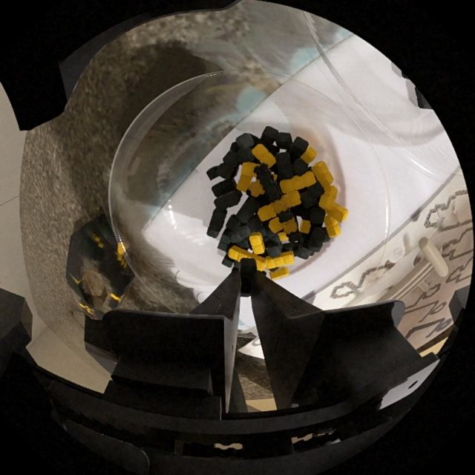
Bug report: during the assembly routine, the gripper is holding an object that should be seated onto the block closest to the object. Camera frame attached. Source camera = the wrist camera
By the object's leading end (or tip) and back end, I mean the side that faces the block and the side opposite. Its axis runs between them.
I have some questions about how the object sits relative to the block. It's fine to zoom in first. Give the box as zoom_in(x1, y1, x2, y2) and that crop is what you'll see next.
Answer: zoom_in(200, 210, 300, 310)
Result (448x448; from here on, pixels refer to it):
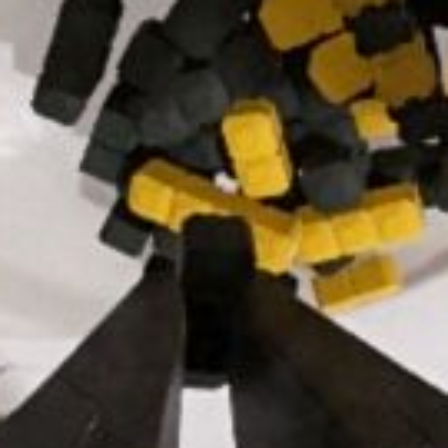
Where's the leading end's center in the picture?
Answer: (203, 288)
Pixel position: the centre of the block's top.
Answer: (254, 159)
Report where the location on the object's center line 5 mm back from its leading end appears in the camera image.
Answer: (206, 315)
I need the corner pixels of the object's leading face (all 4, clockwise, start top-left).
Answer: (182, 211), (253, 216), (222, 355), (159, 351)
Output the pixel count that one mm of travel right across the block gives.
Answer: 6.6
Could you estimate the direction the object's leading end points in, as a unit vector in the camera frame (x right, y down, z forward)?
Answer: [-0.04, -0.51, 0.86]
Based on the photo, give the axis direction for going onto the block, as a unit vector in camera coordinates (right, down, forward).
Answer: [0.22, -0.47, 0.86]
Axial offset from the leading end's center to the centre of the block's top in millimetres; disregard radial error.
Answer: 31.2 mm
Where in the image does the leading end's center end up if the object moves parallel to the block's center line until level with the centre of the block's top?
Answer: (242, 161)
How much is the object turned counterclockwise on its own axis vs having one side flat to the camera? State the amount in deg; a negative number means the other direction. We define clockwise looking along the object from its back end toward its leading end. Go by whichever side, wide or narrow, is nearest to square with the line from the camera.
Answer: -13
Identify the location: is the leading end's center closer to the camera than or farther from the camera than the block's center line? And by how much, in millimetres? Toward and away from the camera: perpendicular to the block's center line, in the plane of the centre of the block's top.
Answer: Farther, 1.0 mm
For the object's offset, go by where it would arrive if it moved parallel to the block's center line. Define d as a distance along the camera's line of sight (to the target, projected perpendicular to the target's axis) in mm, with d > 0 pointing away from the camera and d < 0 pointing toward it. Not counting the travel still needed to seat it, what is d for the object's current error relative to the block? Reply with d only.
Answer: 1.0
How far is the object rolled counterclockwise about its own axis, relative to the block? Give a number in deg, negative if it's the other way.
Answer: -25
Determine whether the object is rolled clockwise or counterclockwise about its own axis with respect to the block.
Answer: Clockwise
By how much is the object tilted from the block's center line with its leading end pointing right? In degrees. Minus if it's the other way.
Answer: -15
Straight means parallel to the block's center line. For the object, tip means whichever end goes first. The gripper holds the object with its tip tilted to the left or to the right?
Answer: The tip is tilted to the left.
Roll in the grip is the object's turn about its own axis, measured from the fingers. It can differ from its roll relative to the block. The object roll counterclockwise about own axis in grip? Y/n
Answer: No
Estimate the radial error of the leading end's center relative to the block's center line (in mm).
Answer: 2.0 mm
